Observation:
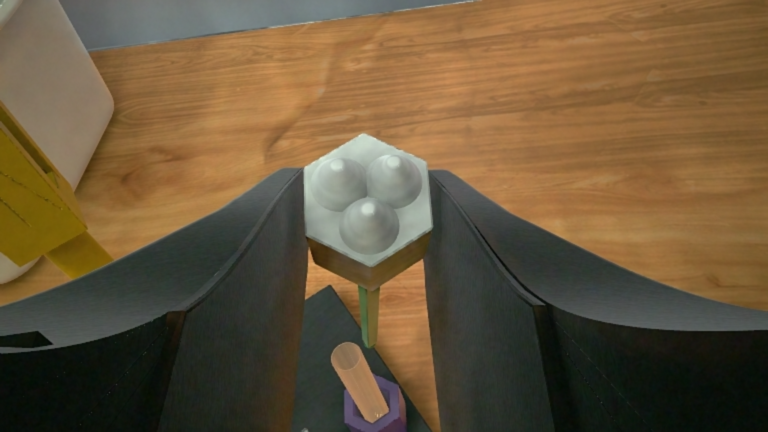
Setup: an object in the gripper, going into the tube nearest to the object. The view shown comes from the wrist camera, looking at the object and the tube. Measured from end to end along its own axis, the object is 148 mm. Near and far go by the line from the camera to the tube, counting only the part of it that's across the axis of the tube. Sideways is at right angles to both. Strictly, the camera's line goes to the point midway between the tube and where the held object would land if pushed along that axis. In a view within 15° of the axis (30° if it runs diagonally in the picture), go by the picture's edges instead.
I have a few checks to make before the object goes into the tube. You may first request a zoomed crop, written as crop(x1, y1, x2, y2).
crop(310, 260, 460, 410)
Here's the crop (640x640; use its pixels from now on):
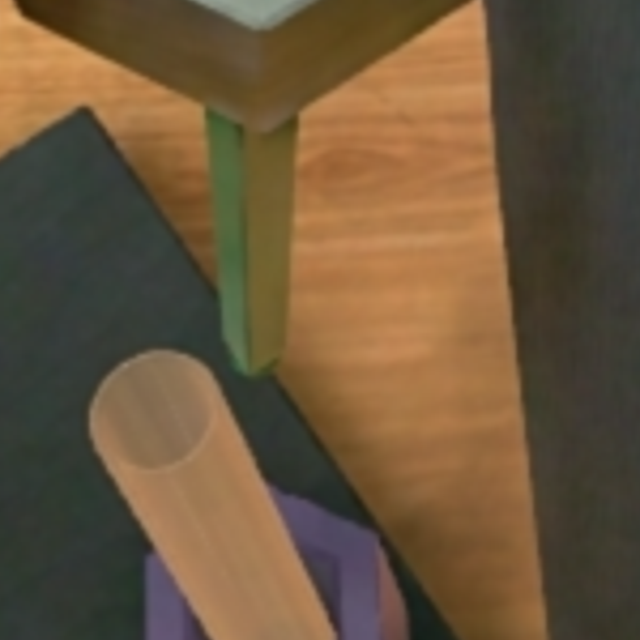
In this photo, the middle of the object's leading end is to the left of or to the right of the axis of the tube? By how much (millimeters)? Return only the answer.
10.2 mm right
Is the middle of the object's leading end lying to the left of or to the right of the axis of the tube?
Right
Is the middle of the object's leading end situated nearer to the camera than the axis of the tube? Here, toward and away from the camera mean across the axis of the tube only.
Yes
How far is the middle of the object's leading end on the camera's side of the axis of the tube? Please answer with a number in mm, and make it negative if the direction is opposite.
9.5
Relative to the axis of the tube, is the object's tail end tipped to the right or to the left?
Right
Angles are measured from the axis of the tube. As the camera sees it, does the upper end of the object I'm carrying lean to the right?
Yes
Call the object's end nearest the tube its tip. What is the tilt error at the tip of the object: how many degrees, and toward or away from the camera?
18.9° away from the camera
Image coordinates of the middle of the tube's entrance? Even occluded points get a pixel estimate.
(155, 413)
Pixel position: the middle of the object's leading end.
(255, 353)
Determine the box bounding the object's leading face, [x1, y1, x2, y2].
[230, 328, 280, 378]
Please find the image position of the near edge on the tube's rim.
(177, 460)
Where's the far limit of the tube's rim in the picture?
(133, 366)
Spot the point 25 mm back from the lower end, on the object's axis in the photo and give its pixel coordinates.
(254, 302)
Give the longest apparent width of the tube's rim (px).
116
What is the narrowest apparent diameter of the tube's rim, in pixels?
103
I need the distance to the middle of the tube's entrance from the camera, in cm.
25.3 cm
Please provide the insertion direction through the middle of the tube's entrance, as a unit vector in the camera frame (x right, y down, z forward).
[0.17, 0.58, 0.80]
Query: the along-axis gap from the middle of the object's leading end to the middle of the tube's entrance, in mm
20.2
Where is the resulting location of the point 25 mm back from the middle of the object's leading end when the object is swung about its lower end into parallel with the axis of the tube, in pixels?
(196, 218)
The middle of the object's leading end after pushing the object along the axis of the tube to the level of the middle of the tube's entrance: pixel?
(296, 446)
